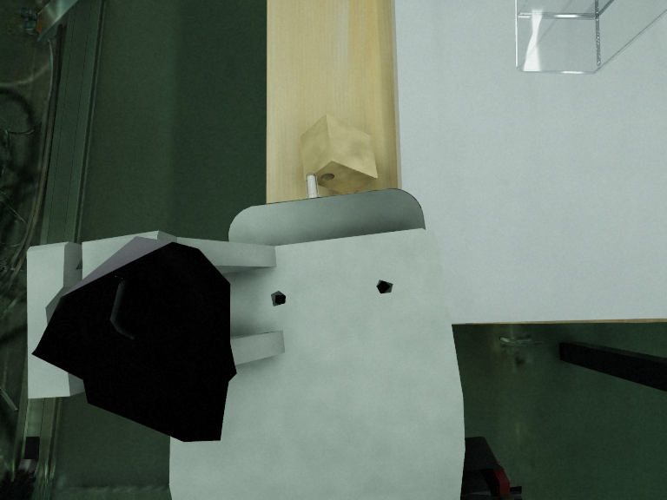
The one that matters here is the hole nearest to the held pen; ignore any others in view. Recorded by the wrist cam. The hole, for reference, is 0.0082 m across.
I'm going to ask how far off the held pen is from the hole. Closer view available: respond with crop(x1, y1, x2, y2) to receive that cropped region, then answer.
crop(250, 120, 350, 220)
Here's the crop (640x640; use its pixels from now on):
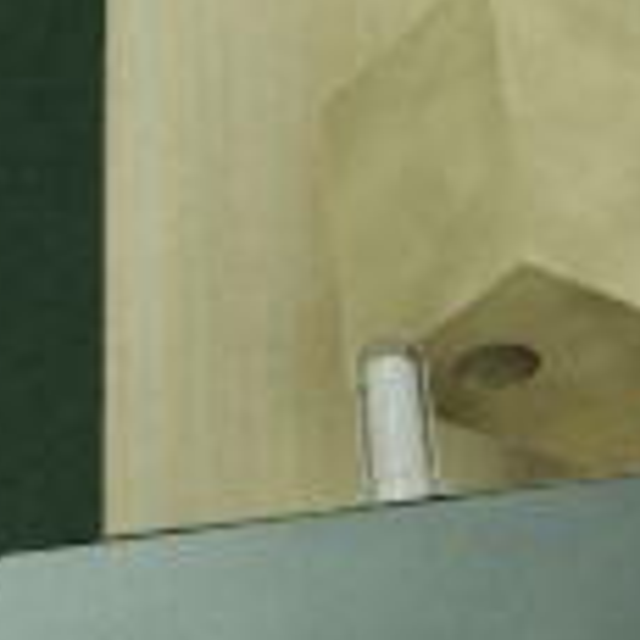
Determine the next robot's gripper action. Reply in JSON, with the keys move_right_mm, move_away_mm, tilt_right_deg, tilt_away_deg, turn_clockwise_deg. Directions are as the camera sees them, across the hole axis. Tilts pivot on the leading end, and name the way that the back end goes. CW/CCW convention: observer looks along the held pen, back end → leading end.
{"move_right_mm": 10.0, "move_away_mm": 5.2, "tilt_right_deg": 0, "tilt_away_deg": 4, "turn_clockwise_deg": 0}
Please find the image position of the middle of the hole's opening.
[496, 366]
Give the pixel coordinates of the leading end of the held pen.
[387, 351]
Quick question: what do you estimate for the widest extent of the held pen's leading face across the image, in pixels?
72
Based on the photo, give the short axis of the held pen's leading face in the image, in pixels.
42
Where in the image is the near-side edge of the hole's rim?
[494, 343]
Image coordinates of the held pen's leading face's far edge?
[390, 372]
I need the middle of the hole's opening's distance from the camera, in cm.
23.9 cm
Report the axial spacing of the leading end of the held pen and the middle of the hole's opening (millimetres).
0.3
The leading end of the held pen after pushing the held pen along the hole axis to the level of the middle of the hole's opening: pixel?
[387, 349]
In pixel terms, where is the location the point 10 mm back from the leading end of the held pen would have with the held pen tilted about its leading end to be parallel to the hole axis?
[397, 446]
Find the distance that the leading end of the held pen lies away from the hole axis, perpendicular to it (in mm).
11.3
